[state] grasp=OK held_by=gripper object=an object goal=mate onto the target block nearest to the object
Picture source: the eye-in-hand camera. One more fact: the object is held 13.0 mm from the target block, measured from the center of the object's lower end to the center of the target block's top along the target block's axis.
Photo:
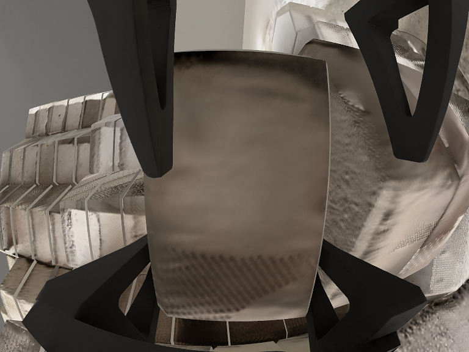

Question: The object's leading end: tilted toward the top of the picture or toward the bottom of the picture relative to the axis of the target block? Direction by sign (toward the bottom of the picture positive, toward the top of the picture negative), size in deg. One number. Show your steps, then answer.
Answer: Leading end at (276, 177)
50 mm back along its center line: (217, 176)
If it were straight, that would be at (217, 180)
The difference has a component of 4.7 px toward the top of the picture
At about 1.22 px/mm, that's 4.7 / 1.22 = 3.9 mm
Its tail end leans asin(3.9 / 50) = 4° that way, so its leading end points toward the bottom of the picture
Answer: 4
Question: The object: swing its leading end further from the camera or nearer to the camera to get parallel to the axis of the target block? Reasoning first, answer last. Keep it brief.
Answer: If it were straight, the object would be seen about 74° from end-on
It's seen about 77° from end-on
Its tail end leans 77 - 74 = 3° further from the camera, so its leading end points nearer to the camera
Answer: Further
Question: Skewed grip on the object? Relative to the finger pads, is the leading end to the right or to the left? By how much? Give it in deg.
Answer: Right, 90°
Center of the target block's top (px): (290, 177)
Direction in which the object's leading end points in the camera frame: [1.00, 0.02, 0.01]
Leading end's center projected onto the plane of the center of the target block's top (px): (291, 176)
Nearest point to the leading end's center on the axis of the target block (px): (276, 178)
